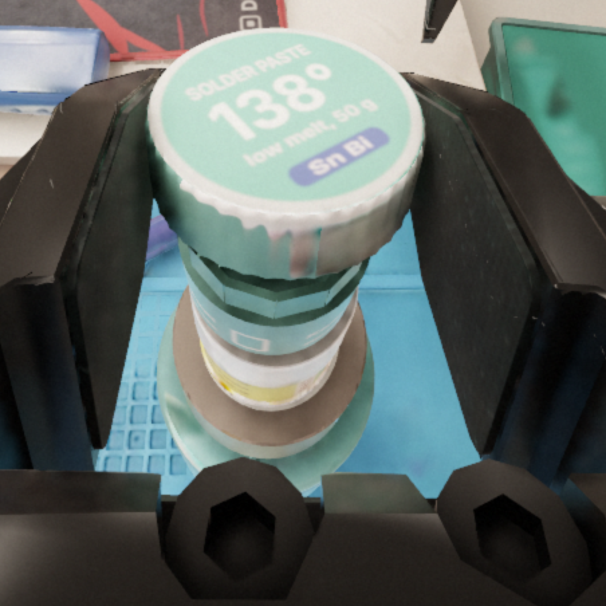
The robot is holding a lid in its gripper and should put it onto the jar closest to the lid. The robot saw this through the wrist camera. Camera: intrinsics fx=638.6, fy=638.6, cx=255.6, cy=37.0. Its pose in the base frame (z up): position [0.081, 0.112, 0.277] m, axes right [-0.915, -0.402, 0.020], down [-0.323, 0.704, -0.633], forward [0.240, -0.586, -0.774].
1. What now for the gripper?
Tilt the lid's tail end 15.2° toward the viewer, pivoting on its bottom. Shift the lid 1.7 mm away from the viewer. Then guide it straight on.
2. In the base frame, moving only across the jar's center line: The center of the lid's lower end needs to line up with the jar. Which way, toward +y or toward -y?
-y
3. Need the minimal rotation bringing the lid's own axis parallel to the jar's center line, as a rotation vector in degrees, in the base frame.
[-14, -6, 0]
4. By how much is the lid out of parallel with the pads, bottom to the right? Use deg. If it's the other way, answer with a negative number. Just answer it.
-0.6
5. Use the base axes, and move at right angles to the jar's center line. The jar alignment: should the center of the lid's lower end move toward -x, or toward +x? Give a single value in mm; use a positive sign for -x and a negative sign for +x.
-0.5
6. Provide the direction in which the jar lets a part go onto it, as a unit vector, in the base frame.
[0.00, 0.00, -1.00]
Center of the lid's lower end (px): [281, 166]
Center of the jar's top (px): [277, 201]
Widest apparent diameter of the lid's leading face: 262 px
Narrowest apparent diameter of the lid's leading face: 197 px
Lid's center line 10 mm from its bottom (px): [284, 115]
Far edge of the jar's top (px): [286, 118]
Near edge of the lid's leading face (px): [268, 281]
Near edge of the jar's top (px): [266, 301]
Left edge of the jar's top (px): [181, 189]
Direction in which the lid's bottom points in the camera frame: [-0.03, 0.81, 0.58]
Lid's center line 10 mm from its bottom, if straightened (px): [284, 131]
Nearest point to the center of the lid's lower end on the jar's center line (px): [282, 156]
